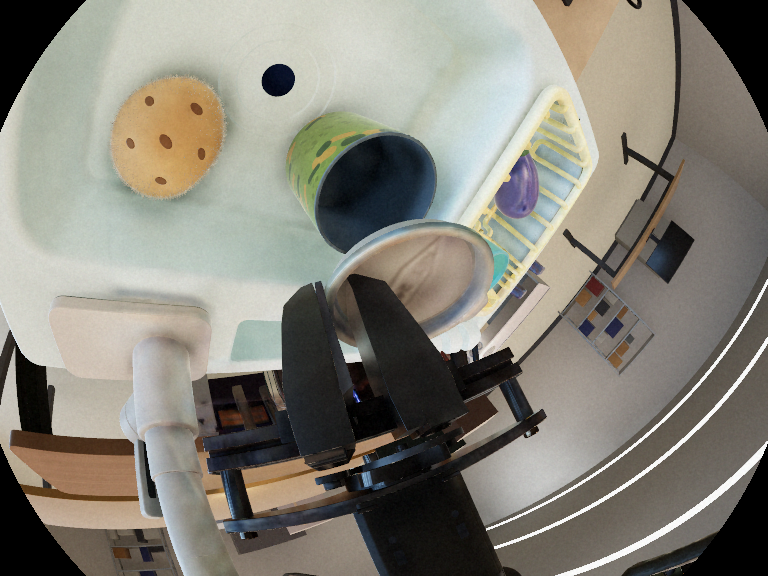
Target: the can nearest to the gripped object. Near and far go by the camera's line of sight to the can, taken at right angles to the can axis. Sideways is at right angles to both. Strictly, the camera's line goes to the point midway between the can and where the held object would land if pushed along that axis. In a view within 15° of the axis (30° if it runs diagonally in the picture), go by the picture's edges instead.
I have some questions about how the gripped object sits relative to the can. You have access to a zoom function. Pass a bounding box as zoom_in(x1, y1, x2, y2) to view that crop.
zoom_in(190, 50, 520, 380)
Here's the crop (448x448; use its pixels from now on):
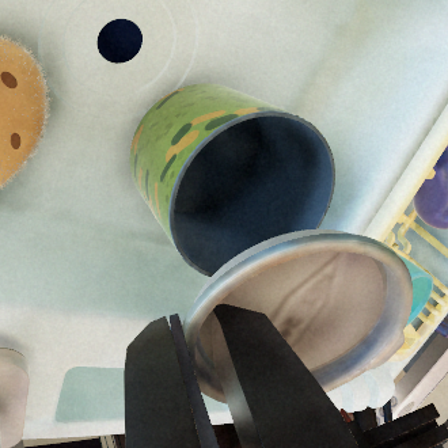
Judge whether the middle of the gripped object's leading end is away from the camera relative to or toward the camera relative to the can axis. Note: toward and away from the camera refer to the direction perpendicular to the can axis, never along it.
away
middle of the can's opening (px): (260, 202)
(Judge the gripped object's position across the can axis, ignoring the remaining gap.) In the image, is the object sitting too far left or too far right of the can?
Left
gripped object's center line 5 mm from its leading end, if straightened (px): (305, 328)
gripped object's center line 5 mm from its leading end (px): (301, 330)
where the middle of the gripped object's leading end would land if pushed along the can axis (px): (232, 244)
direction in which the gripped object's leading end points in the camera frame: [-0.27, -0.72, 0.63]
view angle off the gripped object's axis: 52 degrees
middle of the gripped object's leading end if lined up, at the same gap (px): (332, 267)
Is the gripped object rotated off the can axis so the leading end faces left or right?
right
